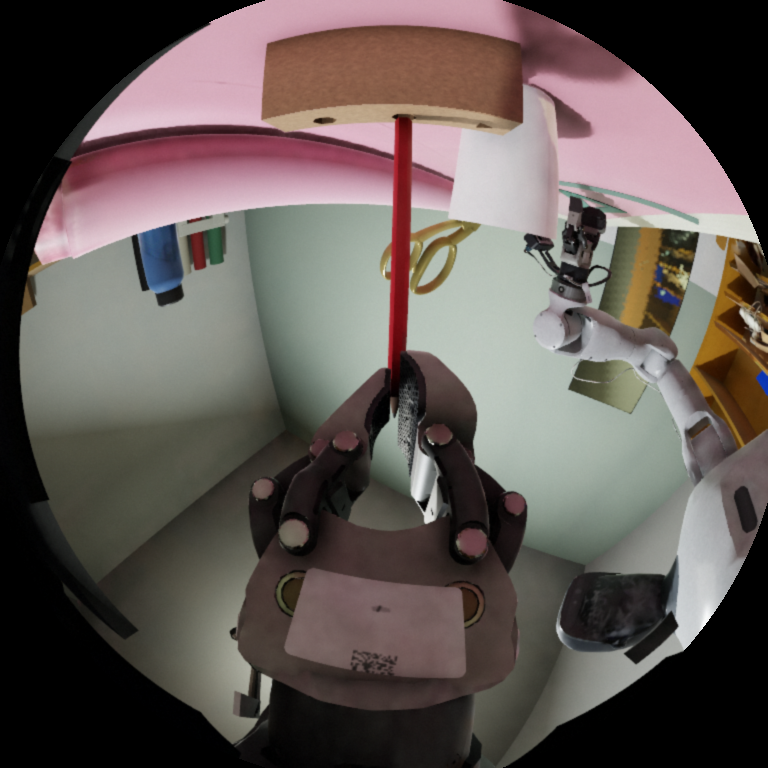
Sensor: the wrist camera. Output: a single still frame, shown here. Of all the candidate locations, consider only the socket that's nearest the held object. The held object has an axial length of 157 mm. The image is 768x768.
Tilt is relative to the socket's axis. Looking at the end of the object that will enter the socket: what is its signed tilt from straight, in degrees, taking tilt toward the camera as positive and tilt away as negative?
-18°
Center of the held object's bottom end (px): [403, 121]
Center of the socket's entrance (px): [403, 117]
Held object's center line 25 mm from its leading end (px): [402, 158]
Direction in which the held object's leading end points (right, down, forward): [0.03, -0.95, -0.31]
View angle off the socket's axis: 71°
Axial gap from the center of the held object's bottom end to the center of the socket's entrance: 2.9 mm
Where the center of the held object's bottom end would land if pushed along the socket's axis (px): [403, 116]
